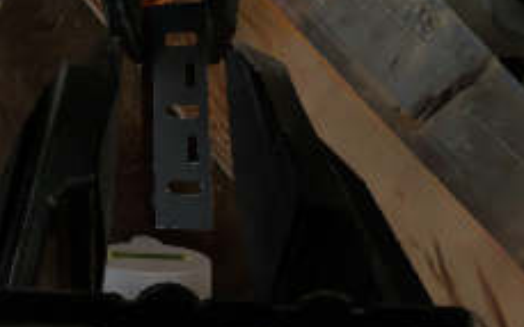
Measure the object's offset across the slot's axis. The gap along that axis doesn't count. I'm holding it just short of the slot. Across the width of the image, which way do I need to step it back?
To the left.
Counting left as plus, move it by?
10 mm
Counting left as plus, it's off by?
-10 mm
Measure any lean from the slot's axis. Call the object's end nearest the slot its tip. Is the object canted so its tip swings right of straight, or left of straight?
Right
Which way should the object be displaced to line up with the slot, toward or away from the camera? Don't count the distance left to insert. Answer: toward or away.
away
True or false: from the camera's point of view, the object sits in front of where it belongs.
True
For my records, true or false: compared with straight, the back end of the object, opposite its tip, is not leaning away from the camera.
True
